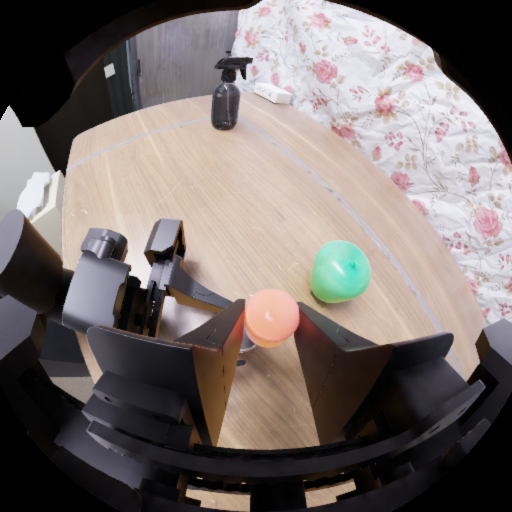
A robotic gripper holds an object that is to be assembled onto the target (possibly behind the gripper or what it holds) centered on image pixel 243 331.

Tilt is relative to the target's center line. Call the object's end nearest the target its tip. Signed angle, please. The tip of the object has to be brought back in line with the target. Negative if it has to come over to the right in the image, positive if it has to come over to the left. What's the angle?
8°

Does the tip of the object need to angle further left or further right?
Further left

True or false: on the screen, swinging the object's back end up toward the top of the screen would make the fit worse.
True

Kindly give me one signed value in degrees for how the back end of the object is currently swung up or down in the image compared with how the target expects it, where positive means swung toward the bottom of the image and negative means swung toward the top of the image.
-3°

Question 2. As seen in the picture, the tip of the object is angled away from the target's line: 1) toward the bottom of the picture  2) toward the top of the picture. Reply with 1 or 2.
1

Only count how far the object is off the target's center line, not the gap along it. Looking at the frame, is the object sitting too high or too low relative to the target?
Too high

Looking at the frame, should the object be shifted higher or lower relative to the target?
Lower

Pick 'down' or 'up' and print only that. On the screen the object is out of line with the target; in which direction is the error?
up

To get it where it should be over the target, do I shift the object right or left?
left

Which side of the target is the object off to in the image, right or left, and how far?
Right, 14 mm
